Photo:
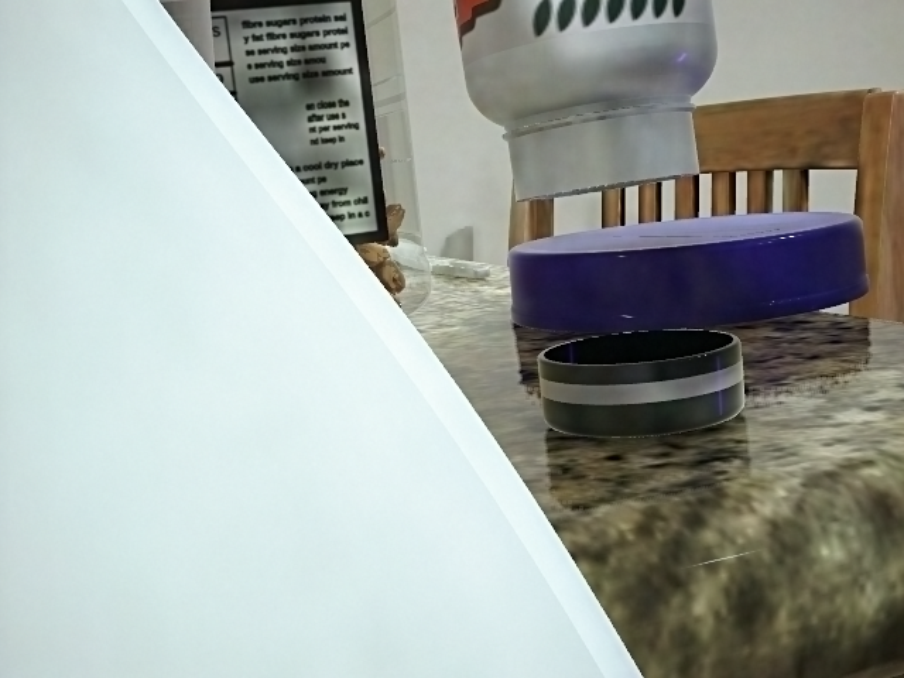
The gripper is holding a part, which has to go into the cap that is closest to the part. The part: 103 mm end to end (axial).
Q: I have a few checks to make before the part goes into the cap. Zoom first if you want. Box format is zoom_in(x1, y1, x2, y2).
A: zoom_in(364, 0, 904, 540)
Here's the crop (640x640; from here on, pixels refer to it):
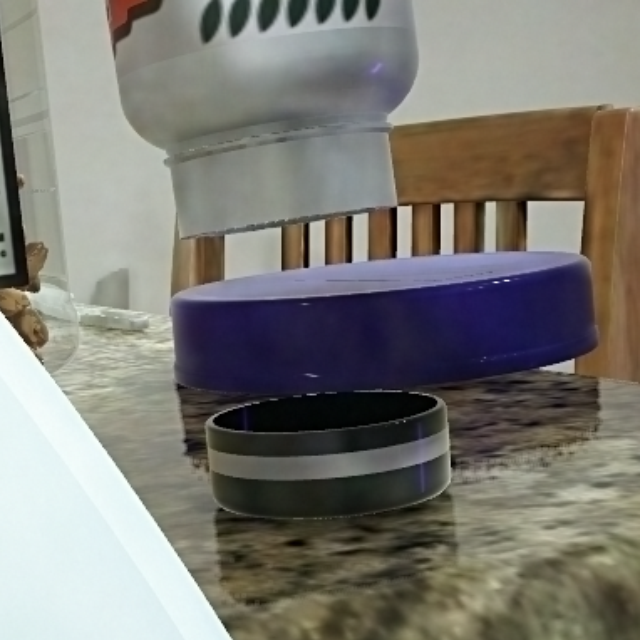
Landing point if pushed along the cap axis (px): (304, 405)
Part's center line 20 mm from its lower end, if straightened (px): (277, 103)
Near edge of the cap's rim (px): (326, 430)
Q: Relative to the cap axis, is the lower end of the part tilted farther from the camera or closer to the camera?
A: Closer
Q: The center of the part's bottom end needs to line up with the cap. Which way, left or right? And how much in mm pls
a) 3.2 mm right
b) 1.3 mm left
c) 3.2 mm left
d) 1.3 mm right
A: a
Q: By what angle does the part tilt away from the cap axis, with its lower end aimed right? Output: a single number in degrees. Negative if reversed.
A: 3
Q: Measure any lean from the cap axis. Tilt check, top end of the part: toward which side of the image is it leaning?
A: Left
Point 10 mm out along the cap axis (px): (318, 351)
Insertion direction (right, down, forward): [0.11, 0.98, 0.14]
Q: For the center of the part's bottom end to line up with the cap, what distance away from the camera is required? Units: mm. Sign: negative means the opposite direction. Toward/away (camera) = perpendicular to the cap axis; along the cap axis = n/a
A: -7.8
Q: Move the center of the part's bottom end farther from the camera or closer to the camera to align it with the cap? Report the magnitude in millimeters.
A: 7.8 mm closer
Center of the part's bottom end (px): (287, 222)
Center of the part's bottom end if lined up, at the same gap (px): (307, 222)
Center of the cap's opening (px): (323, 410)
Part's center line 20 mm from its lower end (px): (271, 104)
